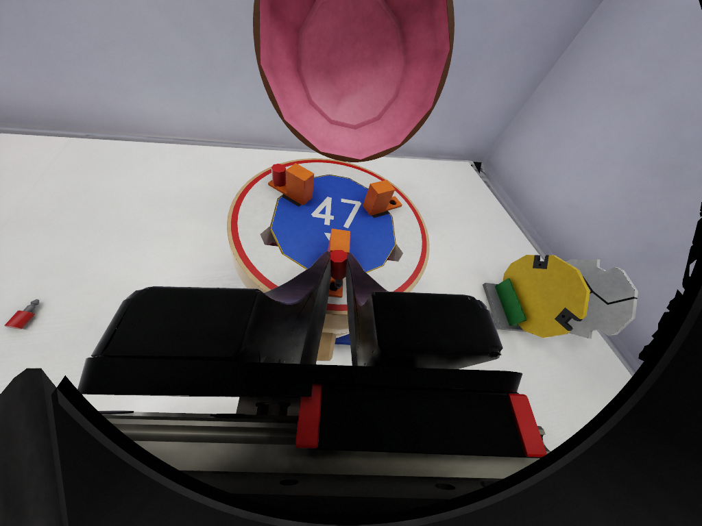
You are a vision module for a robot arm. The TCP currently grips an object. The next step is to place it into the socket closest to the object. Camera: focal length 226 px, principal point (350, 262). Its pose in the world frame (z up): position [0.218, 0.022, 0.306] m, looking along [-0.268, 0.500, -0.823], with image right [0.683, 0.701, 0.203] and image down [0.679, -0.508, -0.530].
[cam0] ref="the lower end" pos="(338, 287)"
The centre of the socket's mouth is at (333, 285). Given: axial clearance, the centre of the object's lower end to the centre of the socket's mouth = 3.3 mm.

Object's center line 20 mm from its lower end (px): (338, 268)
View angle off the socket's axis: 28°
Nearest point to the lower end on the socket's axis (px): (334, 283)
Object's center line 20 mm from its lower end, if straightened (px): (343, 274)
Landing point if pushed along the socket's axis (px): (338, 289)
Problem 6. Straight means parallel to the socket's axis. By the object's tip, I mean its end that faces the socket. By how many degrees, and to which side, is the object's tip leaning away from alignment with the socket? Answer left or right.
13 degrees, right
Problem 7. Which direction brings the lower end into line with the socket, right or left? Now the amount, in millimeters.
Left, 4.0 mm
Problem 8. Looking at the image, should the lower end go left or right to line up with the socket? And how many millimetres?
Left, 4.0 mm
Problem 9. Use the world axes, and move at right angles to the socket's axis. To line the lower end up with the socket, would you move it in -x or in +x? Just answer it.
-x
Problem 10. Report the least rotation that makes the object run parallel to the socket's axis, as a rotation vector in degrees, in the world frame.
[3, 17, 0]
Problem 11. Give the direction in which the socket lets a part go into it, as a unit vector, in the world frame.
[0.00, 0.00, -1.00]
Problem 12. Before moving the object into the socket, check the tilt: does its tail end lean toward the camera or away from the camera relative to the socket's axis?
Away
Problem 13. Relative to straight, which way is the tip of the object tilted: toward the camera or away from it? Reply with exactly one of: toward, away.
toward
